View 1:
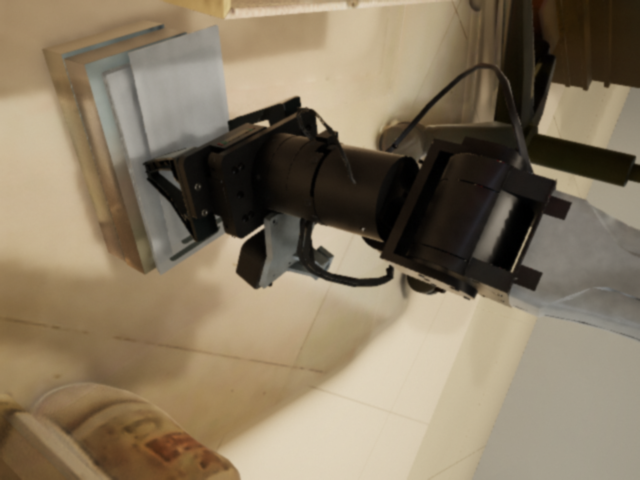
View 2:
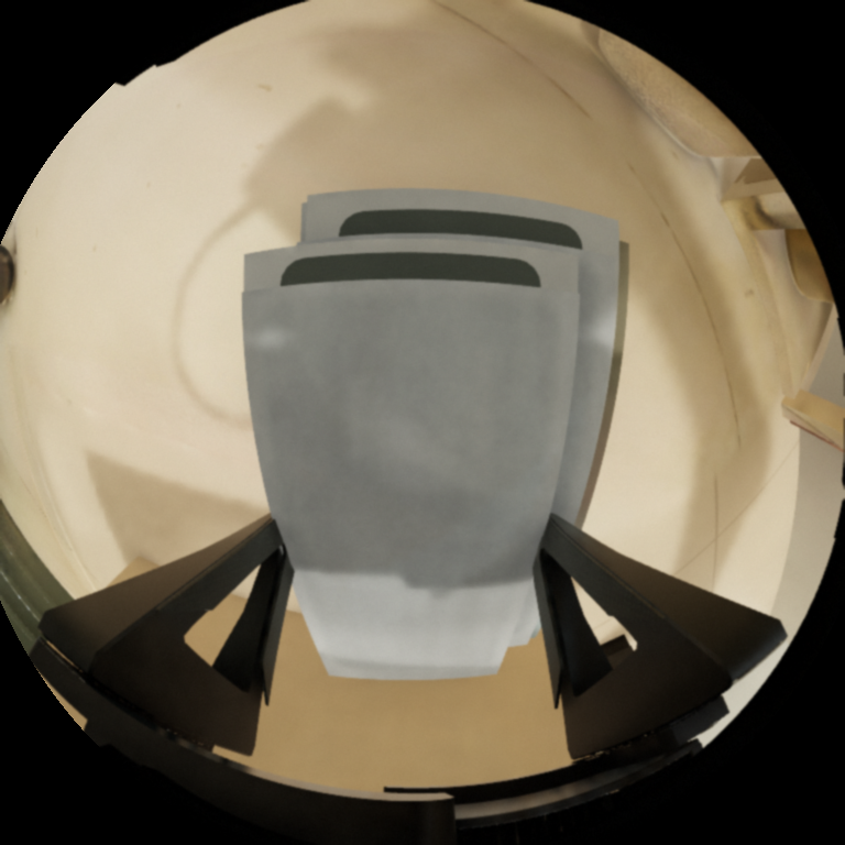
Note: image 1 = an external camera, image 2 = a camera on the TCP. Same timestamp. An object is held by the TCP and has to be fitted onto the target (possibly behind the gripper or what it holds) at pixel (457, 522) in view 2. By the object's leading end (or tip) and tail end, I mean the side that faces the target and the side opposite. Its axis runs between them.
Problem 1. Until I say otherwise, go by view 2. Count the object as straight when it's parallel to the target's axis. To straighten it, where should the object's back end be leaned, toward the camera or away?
It should be leaned away from the camera.
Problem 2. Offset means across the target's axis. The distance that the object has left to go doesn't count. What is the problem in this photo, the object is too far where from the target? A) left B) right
A
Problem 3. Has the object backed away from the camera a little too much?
Yes
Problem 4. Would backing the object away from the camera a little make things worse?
Yes
